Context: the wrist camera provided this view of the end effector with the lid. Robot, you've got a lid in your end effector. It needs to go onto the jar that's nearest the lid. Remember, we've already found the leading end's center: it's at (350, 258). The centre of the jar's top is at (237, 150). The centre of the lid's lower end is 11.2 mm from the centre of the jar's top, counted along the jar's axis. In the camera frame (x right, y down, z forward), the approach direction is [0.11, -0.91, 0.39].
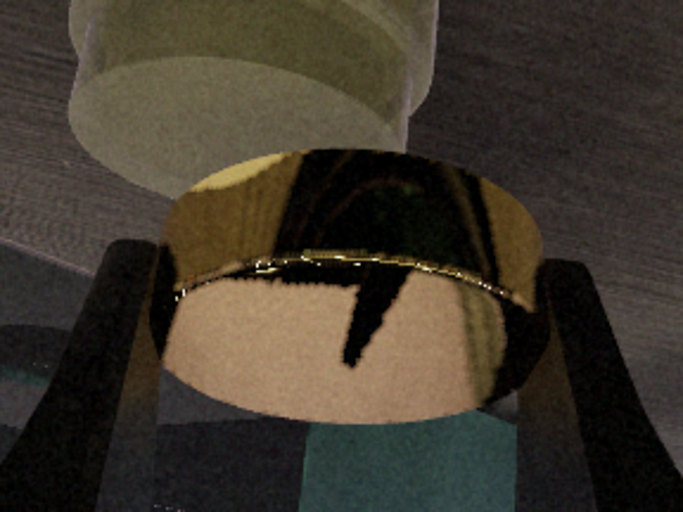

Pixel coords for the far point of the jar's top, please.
(237, 214)
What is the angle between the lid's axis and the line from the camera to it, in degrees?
61°
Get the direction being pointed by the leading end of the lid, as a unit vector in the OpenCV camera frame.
[0.04, -0.85, 0.53]
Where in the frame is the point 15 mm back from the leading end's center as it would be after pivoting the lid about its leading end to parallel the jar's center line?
(339, 357)
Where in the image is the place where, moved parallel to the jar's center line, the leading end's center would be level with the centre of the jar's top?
(357, 188)
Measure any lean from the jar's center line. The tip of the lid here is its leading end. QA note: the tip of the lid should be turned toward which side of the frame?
Right
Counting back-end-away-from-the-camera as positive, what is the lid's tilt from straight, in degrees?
-9 degrees
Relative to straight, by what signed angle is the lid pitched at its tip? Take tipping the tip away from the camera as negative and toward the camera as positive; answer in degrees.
-9°
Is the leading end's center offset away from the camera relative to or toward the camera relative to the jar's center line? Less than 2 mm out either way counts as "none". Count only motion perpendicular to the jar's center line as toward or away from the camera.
away
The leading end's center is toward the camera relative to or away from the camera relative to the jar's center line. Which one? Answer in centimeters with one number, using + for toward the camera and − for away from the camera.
-0.76
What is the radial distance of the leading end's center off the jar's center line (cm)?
1.98 cm
